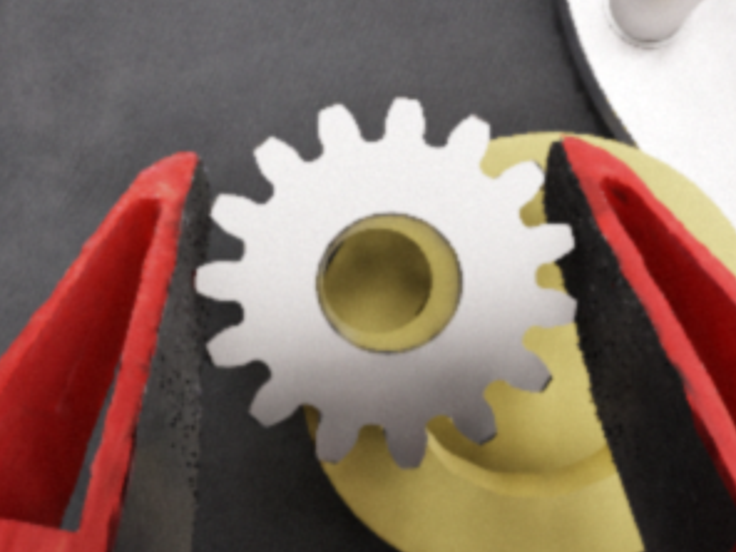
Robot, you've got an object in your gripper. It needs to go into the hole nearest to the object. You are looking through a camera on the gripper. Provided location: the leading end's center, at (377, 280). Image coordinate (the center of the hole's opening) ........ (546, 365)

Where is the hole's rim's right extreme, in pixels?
(682, 348)
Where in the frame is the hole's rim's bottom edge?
(547, 497)
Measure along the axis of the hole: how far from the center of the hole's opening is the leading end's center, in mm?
Can't tell exactly when looking along the axis: about 9 to 23 mm. A look from the side would help.
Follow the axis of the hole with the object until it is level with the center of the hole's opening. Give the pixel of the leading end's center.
(380, 280)
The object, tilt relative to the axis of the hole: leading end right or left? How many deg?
left, 4.7°
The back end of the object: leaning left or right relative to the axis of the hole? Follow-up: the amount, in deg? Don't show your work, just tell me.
right, 4.7°
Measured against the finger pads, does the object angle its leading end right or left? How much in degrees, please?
right, 0.1°
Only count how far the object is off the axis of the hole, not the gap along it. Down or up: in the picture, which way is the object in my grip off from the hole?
up
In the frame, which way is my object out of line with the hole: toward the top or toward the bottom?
top
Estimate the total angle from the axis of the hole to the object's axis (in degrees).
4.7°
